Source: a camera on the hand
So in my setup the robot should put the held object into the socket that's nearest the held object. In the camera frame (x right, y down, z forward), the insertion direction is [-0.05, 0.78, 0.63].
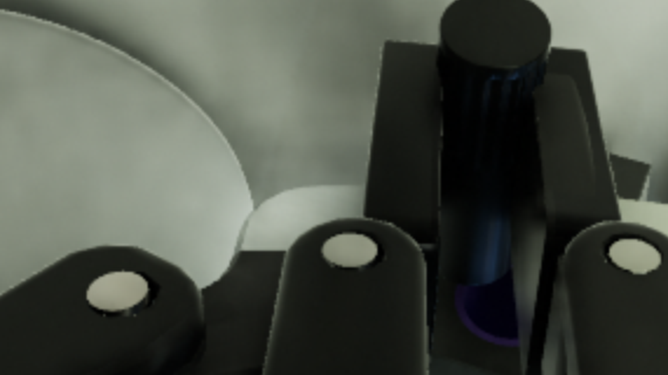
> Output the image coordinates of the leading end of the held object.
(471, 247)
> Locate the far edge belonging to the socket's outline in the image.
(512, 257)
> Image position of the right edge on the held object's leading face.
(517, 250)
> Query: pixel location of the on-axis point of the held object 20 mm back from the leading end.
(481, 153)
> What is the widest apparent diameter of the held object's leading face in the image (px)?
93
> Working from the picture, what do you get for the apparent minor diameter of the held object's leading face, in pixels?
77
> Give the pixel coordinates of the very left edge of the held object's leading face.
(424, 244)
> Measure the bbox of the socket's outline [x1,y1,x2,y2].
[462, 257, 560, 338]
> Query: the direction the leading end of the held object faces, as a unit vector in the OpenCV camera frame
[-0.11, 0.73, 0.68]
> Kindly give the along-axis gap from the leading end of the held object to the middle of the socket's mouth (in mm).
5
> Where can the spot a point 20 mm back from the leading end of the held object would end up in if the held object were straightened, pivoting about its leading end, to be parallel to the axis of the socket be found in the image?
(472, 144)
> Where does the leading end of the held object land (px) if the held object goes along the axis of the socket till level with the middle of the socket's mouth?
(470, 268)
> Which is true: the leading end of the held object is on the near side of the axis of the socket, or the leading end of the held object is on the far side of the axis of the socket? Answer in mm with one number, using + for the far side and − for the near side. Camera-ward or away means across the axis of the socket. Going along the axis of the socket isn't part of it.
5
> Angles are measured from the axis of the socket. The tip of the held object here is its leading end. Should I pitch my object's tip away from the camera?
No.
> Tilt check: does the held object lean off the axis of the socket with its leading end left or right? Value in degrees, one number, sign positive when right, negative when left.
-3
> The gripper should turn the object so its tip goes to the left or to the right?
So the tip goes to the right.
